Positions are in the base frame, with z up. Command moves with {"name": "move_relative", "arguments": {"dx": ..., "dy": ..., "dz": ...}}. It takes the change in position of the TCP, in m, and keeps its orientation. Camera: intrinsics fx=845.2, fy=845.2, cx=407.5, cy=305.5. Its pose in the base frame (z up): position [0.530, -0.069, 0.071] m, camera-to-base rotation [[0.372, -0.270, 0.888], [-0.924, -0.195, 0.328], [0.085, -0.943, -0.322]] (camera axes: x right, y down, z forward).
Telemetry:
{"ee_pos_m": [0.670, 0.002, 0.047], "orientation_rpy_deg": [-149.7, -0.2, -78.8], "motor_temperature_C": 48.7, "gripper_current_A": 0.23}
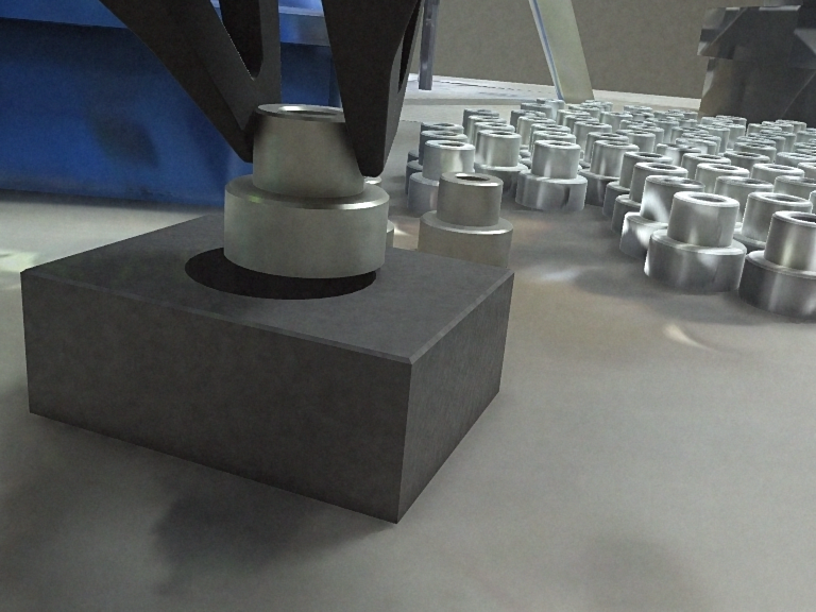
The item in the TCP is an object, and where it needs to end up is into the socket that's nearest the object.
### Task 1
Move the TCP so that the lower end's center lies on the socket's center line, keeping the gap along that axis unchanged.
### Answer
{"name": "move_relative", "arguments": {"dx": -0.005, "dy": 0.002, "dz": 0.000}}
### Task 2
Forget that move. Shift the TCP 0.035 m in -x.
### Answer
{"name": "move_relative", "arguments": {"dx": -0.035, "dy": 0.000, "dz": 0.000}}
